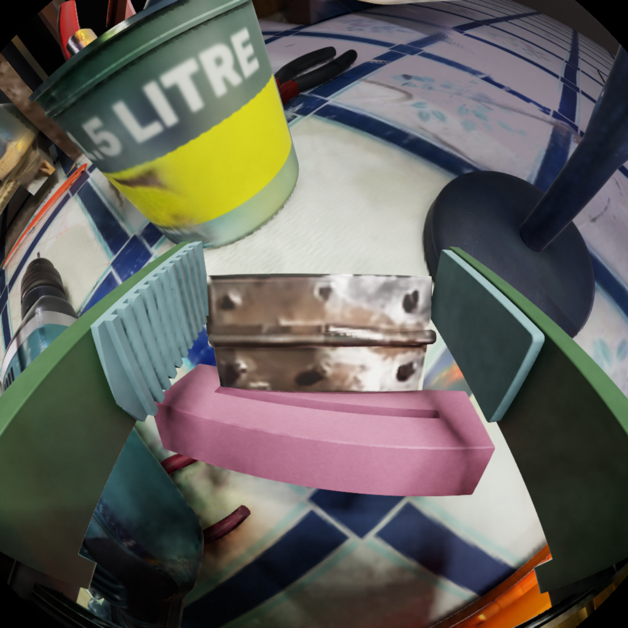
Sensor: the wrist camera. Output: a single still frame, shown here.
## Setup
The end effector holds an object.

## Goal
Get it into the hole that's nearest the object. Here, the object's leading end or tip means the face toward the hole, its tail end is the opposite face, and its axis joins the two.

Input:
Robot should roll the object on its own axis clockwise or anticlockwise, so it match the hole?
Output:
clockwise
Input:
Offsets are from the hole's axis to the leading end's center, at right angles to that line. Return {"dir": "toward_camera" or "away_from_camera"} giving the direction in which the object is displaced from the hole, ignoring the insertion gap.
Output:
{"dir": "away_from_camera"}
